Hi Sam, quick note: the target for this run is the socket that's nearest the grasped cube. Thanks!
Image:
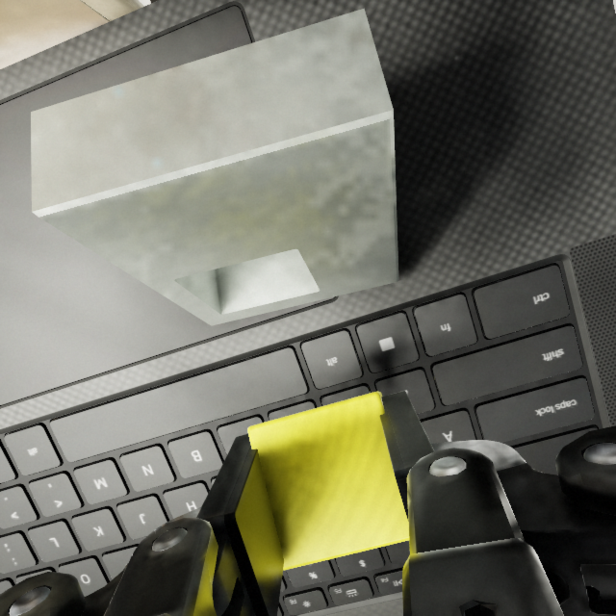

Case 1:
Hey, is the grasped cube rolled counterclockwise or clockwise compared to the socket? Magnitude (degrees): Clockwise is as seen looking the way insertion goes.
0 deg

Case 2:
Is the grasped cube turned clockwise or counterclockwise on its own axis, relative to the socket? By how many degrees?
0 deg

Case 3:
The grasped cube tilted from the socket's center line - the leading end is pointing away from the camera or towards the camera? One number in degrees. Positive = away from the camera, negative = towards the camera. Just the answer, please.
-6

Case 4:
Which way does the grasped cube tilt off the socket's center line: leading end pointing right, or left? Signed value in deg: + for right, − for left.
-5

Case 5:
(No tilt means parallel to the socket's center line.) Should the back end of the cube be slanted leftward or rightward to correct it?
It should be slanted leftward.

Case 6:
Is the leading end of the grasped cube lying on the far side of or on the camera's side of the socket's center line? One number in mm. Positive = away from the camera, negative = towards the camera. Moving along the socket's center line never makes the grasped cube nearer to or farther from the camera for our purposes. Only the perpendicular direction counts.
0

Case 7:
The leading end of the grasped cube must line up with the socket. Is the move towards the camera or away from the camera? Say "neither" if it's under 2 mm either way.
neither

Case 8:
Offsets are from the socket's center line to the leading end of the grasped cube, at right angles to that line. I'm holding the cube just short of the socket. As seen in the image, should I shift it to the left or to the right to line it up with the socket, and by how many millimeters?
To the left, 11 mm

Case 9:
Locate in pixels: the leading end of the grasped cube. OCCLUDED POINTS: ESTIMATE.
[320, 406]

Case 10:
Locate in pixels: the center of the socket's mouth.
[254, 286]

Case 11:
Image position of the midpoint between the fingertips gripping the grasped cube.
[331, 453]

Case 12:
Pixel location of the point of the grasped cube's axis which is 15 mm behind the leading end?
[337, 470]

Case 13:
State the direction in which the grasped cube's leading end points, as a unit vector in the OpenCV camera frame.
[-0.26, -0.94, 0.20]

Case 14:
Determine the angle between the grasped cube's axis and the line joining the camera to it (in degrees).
90

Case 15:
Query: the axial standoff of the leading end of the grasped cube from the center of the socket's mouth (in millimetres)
33

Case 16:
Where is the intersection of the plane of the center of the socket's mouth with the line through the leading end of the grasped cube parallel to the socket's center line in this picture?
[296, 278]

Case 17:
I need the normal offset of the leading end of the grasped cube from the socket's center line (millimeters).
11
